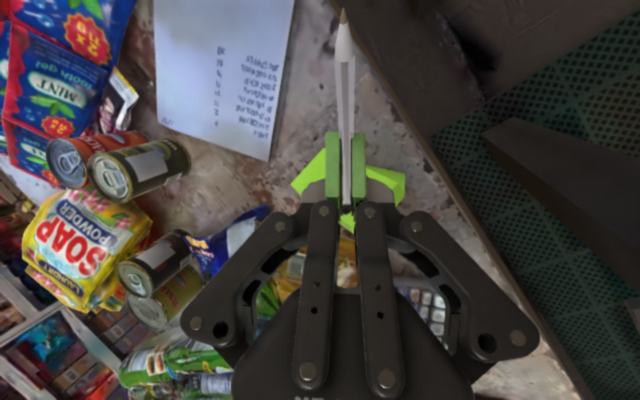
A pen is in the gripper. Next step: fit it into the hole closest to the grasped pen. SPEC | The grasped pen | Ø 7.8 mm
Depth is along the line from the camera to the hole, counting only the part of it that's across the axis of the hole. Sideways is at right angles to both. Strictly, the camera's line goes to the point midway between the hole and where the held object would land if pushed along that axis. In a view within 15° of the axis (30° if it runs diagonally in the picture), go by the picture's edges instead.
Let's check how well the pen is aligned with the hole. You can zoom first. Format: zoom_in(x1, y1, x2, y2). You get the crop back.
zoom_in(290, 140, 390, 240)
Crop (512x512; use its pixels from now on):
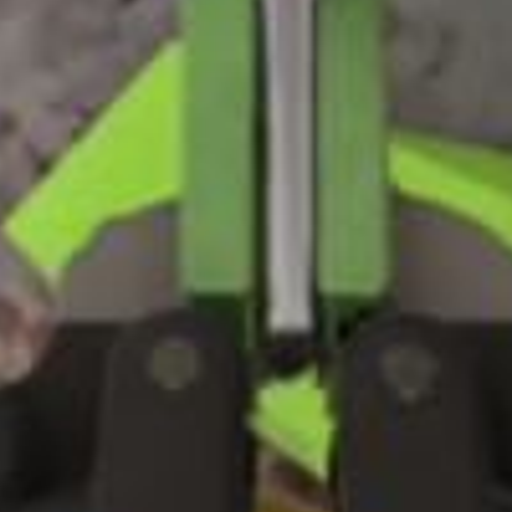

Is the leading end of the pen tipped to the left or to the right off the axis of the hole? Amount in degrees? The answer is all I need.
12° left

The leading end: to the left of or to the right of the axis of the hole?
right

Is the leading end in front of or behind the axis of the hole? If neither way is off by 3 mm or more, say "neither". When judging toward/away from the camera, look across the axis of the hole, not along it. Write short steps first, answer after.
Leading end at [297, 311], hole at [288, 353]
Gap along the axis ≈ 1.3 mm
Pushed straight in, it lands at [300, 315]
Its miss has a component of 23.7 px away from the viewer
Scale that way ≈ 5.27 px/mm
Offset = 23.7 / 5.27 = 4.5 mm
So: behind

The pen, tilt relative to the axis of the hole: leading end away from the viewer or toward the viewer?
away

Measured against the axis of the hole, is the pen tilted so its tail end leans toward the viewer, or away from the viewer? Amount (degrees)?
19° toward
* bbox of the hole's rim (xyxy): [261, 328, 315, 378]
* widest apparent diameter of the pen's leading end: 52 px
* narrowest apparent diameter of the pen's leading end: 47 px
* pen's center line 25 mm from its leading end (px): [295, 237]
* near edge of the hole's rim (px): [301, 372]
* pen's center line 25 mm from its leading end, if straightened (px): [232, 216]
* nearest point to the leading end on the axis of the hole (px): [285, 348]
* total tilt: 22°
